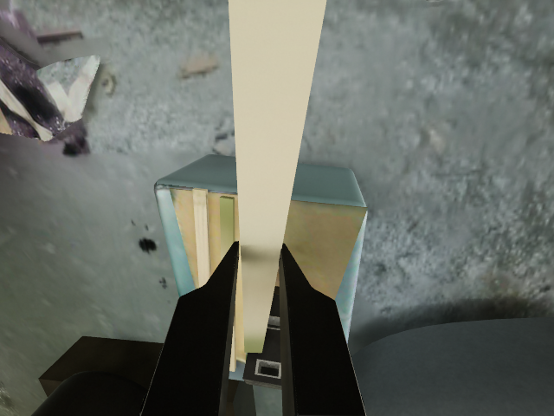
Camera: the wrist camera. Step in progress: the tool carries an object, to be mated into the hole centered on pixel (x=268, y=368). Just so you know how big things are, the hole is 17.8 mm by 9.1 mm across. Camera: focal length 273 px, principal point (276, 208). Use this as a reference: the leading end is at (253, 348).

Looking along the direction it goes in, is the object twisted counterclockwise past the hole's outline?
Yes.
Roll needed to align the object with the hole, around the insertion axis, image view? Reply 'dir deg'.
cw 9
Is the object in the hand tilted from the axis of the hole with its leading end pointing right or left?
left
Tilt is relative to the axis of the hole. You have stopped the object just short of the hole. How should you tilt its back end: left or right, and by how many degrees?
Left, 7°
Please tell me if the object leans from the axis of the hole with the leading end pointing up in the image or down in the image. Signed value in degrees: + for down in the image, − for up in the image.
-1
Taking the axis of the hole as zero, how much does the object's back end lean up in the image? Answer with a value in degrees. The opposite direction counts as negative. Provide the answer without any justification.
-1
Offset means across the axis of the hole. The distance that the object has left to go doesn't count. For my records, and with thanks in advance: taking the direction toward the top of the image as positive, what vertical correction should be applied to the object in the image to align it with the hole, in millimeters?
-12.8 mm
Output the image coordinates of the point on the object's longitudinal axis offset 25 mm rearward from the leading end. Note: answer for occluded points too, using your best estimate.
(253, 341)
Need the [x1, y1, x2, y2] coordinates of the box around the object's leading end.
[244, 344, 262, 353]
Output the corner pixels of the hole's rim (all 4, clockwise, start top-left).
(259, 360), (279, 364), (278, 376), (257, 373)
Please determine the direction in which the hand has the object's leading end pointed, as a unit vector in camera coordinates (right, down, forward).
[-0.09, 0.63, 0.77]
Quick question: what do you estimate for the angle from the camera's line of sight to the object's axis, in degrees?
12
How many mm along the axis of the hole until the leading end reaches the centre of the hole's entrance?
Hard to tell when looking along the axis: probably 7 to 34 mm. A side view would settle it.
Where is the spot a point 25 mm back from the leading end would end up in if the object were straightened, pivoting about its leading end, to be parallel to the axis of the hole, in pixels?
(249, 340)
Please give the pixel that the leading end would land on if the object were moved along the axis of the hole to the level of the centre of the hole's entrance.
(254, 351)
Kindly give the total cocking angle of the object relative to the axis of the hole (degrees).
7
